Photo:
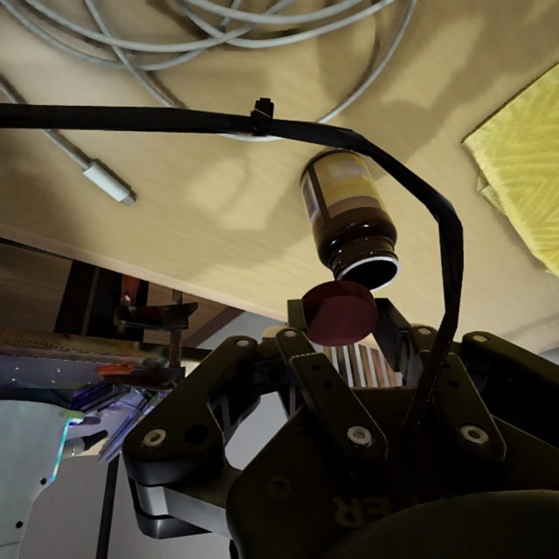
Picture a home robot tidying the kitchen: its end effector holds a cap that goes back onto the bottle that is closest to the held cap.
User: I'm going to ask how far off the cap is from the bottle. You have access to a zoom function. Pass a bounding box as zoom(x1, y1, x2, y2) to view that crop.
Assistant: zoom(280, 200, 520, 440)
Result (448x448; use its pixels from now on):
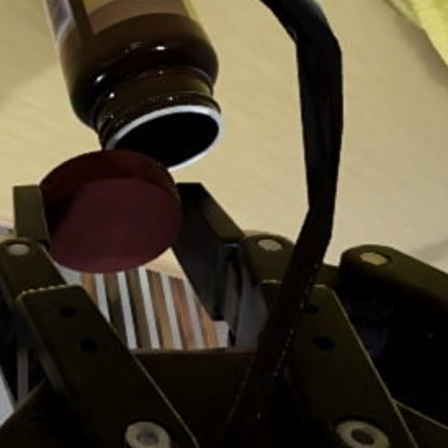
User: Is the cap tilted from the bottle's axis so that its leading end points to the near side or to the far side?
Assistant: far side
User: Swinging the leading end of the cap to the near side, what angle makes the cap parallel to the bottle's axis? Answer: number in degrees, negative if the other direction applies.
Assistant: 17
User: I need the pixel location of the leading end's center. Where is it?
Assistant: [103, 202]
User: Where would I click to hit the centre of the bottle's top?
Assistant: [164, 144]
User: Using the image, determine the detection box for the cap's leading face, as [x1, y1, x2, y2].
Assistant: [32, 148, 176, 247]
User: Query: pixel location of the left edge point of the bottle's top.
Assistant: [106, 162]
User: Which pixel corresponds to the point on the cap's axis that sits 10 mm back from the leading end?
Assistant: [109, 228]
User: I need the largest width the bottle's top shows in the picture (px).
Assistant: 124 px
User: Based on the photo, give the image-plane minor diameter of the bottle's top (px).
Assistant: 60 px
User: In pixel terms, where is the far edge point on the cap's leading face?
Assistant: [119, 245]
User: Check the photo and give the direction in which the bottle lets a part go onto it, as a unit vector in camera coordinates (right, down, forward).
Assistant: [-0.14, -0.82, 0.55]
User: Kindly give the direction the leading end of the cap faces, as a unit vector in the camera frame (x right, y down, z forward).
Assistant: [-0.01, -0.66, 0.75]
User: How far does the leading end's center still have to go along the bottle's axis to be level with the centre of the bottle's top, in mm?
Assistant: 13.1 mm
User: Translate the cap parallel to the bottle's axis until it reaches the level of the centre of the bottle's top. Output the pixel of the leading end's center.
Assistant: [93, 164]
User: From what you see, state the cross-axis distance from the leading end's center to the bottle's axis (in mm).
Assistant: 21.6 mm
